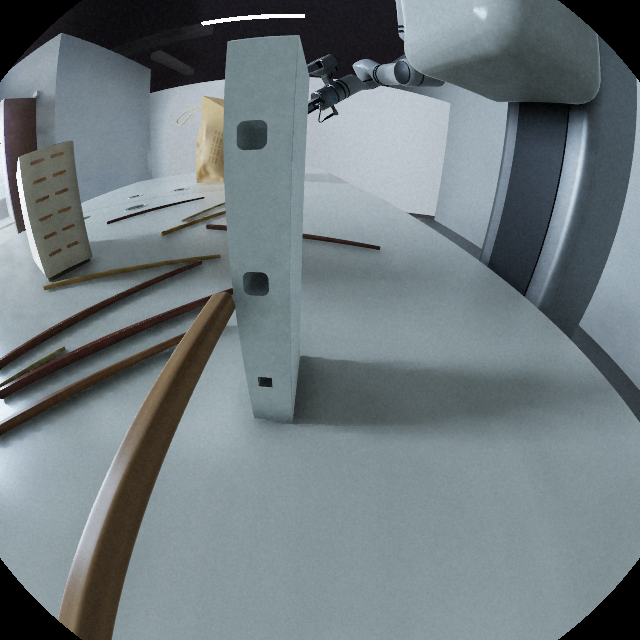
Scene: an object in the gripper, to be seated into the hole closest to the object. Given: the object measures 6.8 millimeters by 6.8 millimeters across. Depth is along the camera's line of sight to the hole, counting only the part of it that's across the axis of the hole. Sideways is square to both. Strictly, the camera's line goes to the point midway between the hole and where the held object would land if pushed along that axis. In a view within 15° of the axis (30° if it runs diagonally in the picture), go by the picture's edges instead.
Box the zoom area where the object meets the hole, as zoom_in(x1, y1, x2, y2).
zoom_in(170, 260, 290, 380)
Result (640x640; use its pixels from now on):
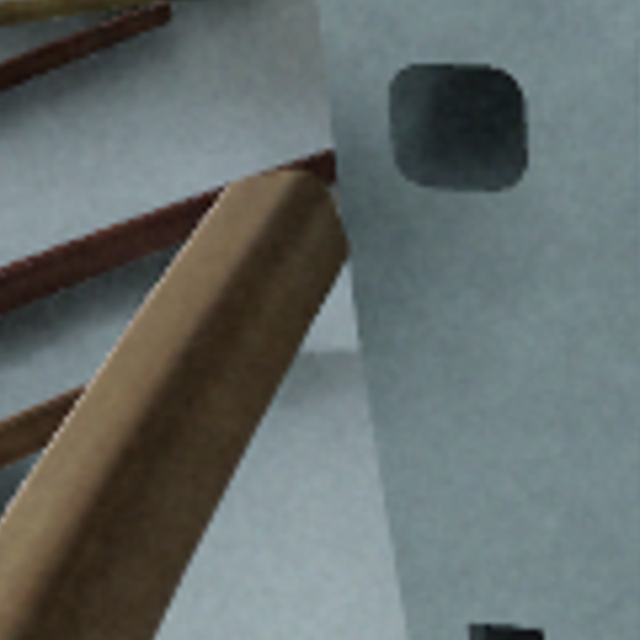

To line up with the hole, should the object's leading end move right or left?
right

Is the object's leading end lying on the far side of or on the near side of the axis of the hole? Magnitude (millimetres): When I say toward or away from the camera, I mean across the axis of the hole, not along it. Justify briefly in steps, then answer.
Leading end at (290, 219), hole at (457, 128)
Gap along the axis ≈ 3.9 mm
Pushed straight in, it lands at (310, 185)
Its miss has a component of 120.3 px to the far side
Scale that way ≈ 14.7 px/mm
Offset = 120.3 / 14.7 = 8.2 mm
So: 8.2 mm to the far side

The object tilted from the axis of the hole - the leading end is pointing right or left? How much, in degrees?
1° right

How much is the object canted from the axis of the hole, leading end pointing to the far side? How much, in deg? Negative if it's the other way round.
+1

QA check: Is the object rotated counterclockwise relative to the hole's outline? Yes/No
Yes

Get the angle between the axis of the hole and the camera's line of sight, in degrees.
30

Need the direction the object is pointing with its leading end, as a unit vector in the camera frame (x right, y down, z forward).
[0.03, -0.55, 0.83]

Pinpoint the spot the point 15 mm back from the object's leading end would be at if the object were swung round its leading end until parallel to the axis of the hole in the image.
(198, 378)

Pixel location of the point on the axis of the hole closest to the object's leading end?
(441, 162)
